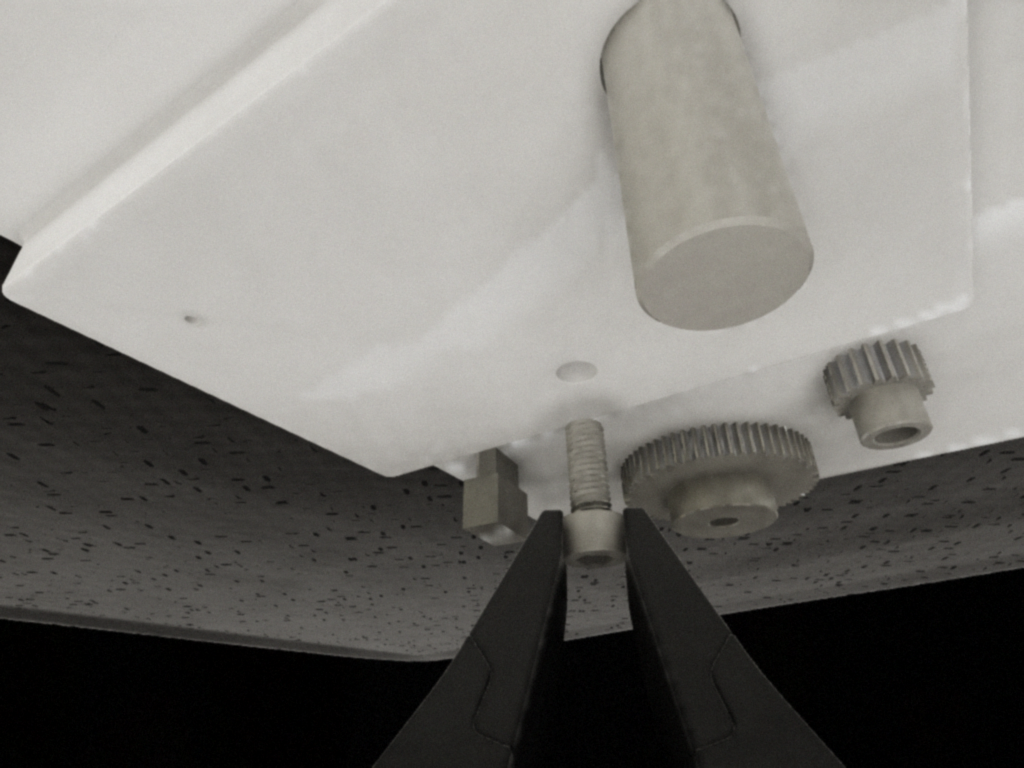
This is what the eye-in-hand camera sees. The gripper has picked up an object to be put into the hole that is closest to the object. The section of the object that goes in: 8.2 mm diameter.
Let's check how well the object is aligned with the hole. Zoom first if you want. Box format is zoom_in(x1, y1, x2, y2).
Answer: zoom_in(460, 310, 720, 570)
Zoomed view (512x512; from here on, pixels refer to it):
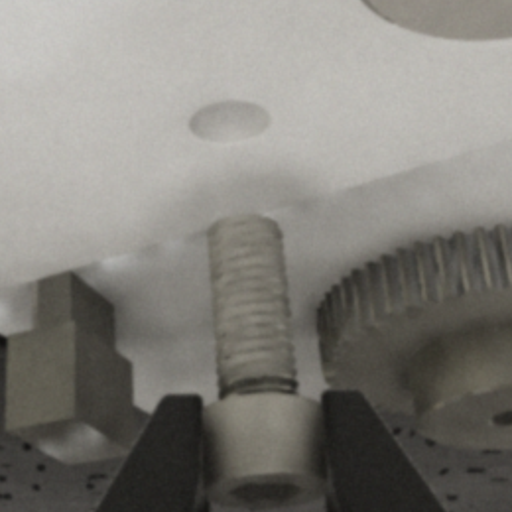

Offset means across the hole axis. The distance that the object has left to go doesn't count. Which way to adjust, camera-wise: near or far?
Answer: Near.

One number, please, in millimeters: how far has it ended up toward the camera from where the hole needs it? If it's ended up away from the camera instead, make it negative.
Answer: -2.0 mm

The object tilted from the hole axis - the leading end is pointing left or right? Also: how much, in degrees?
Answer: 0°

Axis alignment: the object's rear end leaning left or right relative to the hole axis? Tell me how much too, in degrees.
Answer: 0°

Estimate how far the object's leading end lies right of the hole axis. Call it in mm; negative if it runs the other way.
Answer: 0.6

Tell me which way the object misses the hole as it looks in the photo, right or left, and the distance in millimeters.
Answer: Right, 0.6 millimeters

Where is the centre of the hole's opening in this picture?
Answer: [230, 124]

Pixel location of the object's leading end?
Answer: [244, 231]

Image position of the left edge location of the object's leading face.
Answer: [206, 234]

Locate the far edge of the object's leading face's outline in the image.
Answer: [245, 247]

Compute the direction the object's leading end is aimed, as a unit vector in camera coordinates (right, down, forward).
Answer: [-0.02, -0.86, 0.51]

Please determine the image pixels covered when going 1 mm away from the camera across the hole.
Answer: 4.7

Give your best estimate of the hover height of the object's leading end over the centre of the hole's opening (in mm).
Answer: 12.6 mm

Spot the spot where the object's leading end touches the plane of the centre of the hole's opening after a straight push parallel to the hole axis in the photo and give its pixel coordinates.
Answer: [236, 132]
